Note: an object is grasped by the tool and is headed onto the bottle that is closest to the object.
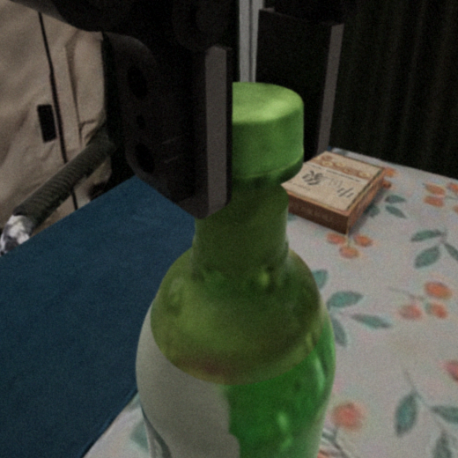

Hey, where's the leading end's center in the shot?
[243, 161]
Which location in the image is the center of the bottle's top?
[242, 196]
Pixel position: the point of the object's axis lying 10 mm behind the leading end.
[242, 125]
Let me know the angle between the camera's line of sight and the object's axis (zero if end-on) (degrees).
63
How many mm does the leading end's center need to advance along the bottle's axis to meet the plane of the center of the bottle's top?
12 mm
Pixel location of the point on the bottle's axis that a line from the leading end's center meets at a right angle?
[242, 157]
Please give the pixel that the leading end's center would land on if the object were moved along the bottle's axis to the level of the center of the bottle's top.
[242, 200]
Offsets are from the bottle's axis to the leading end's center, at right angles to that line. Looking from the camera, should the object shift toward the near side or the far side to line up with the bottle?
Far side
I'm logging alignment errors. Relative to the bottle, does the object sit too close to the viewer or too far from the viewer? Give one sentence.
It sits too close to the viewer.
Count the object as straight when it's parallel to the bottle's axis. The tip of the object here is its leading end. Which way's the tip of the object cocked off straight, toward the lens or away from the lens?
Toward
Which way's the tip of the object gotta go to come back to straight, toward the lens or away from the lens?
Away
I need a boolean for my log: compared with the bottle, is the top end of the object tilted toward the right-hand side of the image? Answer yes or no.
no
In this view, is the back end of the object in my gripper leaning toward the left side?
Yes
